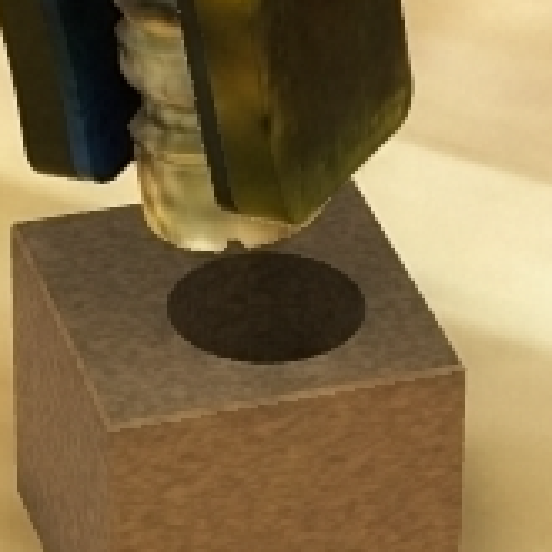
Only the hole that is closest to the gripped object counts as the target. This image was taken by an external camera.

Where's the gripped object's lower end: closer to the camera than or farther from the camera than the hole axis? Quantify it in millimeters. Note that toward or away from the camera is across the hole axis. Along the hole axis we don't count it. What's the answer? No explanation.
closer, 5 mm
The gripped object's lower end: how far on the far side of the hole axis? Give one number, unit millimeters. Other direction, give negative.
-5
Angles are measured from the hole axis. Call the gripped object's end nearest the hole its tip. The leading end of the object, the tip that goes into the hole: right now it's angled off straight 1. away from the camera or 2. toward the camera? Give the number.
2
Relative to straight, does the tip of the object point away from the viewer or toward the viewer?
toward
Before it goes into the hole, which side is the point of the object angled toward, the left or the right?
It's angled toward the right.
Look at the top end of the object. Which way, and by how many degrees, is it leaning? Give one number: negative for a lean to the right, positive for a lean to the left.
+9°
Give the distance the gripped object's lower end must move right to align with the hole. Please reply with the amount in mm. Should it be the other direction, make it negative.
2
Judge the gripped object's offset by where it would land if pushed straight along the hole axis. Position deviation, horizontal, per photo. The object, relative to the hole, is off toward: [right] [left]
Left
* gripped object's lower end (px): (239, 212)
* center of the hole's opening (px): (266, 306)
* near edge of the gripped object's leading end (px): (238, 260)
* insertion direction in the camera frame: [-0.04, 0.84, 0.54]
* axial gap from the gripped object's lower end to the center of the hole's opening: 12 mm
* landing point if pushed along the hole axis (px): (238, 337)
